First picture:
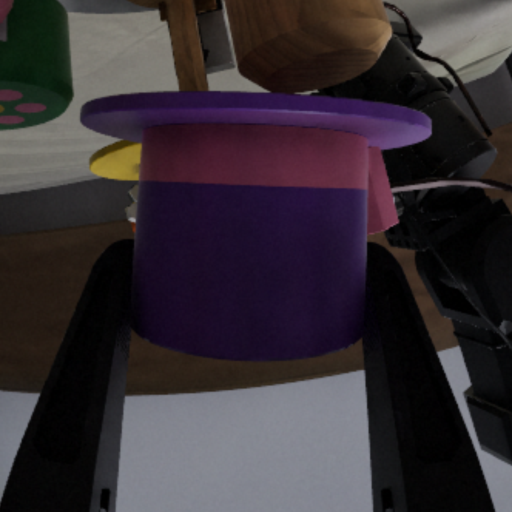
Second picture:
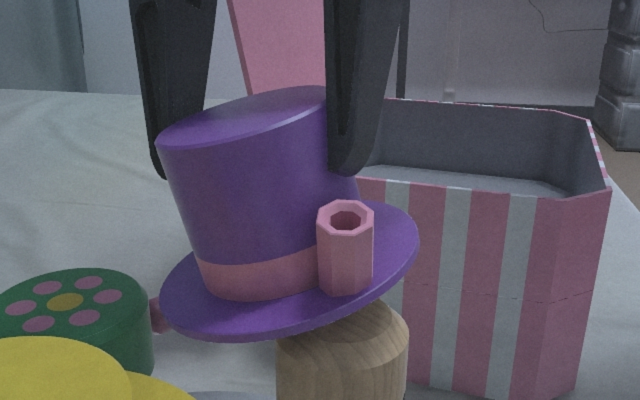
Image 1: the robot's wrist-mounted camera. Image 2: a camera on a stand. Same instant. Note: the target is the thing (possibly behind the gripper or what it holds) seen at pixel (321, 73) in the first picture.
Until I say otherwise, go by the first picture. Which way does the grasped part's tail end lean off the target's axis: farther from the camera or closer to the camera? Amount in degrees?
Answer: 4 deg farther
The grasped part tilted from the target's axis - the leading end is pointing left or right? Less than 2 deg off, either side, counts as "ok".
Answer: right
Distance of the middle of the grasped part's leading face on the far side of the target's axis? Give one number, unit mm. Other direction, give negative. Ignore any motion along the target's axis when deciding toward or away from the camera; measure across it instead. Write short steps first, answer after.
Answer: The first picture: leading end at (255,126), target at (321,73)
The second picture: leading end at (289,264), target at (341,314)
Let g be the gap along the axis, d the offset away from the first picture's camera, and s the offset to the right in the first picture
s ≈ -17.3 mm
In the first picture it looks 7.8 mm out along the axis: 0.96 g + 0.29 d + 0.02 s = 7.8
In the second picture it looks 13.9 mm out along the axis: 0.85 g - 0.52 d - 0.12 s = 13.9
Solving: g = 10.3 mm, d = -5.9 mm
So: -5.9
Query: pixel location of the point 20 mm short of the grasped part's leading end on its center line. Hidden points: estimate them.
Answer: (251,216)
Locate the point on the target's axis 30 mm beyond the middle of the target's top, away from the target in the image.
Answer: (352,196)
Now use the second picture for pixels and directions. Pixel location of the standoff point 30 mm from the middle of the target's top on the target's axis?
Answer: (344,215)
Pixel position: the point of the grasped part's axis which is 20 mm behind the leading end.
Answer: (270,201)
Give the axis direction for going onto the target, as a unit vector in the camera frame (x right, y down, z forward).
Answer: [-0.01, 0.93, 0.37]
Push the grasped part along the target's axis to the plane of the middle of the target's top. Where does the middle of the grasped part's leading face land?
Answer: (290,294)
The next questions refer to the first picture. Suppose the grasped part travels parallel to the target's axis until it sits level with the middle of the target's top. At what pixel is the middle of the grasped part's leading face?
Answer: (246,83)
